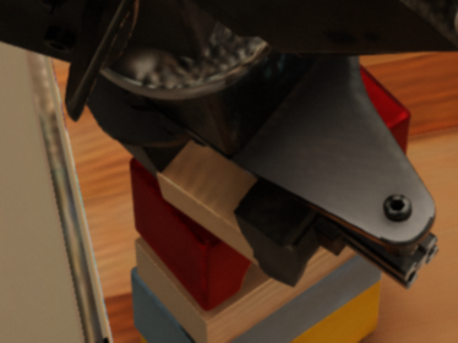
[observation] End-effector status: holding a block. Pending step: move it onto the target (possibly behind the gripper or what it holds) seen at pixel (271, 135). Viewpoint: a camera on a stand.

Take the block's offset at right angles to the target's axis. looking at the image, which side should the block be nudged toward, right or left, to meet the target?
right

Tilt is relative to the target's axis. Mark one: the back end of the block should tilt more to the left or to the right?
right

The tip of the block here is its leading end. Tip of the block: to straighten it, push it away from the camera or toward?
Toward

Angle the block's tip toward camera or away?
toward

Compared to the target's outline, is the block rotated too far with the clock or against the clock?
against

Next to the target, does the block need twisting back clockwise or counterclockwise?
clockwise

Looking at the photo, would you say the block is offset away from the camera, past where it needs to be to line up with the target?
No

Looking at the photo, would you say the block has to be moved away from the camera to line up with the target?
Yes
